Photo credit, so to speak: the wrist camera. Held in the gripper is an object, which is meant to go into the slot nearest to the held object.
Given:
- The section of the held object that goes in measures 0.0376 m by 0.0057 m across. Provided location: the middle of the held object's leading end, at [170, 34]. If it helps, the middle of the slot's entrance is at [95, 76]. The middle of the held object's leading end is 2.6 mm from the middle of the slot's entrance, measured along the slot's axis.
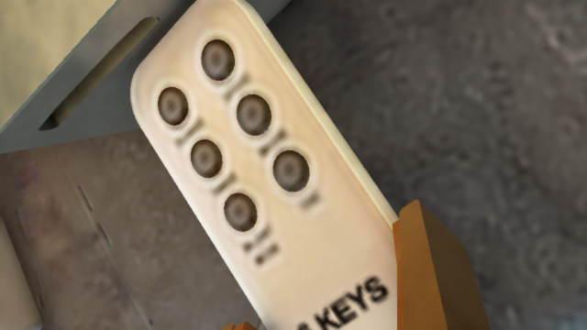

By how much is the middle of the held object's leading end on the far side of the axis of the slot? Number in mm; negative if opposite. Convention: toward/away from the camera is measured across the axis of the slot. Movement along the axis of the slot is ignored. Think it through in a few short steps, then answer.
Leading end at [170, 34], slot at [95, 76]
Gap along the axis ≈ 2.6 mm
Pushed straight in, it lands at [163, 24]
Its miss has a component of 8.0 px toward the camera
Scale that way ≈ 1.86 px/mm
Offset = 8.0 / 1.86 = 4.3 mm
Answer: -4.3
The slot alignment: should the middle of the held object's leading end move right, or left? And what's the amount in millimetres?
Left, 17.8 mm
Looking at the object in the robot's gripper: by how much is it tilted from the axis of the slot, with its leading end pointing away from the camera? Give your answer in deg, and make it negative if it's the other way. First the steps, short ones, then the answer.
If it were straight, the object would be seen about 69° from end-on
It's seen about 67° from end-on
Its back end leans 69 - 67 = 2° toward the camera, so its leading end points away from the camera
Answer: 2
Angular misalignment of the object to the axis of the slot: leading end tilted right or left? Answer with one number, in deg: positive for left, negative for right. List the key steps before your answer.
Leading end at [170, 34]
50 mm back along its center line: [304, 236]
If it were straight, that would be at [308, 234]
The difference has a component of 5.3 px left
At about 5.09 px/mm, that's 5.3 / 5.09 = 1.0 mm
Its back end leans asin(1.0 / 50) = 1° that way, so its leading end points right
Answer: -1
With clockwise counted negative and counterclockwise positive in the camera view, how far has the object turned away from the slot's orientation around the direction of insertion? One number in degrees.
+6°
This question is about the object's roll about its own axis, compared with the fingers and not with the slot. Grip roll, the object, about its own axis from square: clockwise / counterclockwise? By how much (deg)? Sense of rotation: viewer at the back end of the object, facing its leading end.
Counterclockwise, 7 degrees
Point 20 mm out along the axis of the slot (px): [147, 154]
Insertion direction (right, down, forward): [-0.57, -0.81, 0.13]
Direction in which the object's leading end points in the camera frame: [-0.55, -0.82, 0.16]
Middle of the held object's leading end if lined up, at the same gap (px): [102, 86]
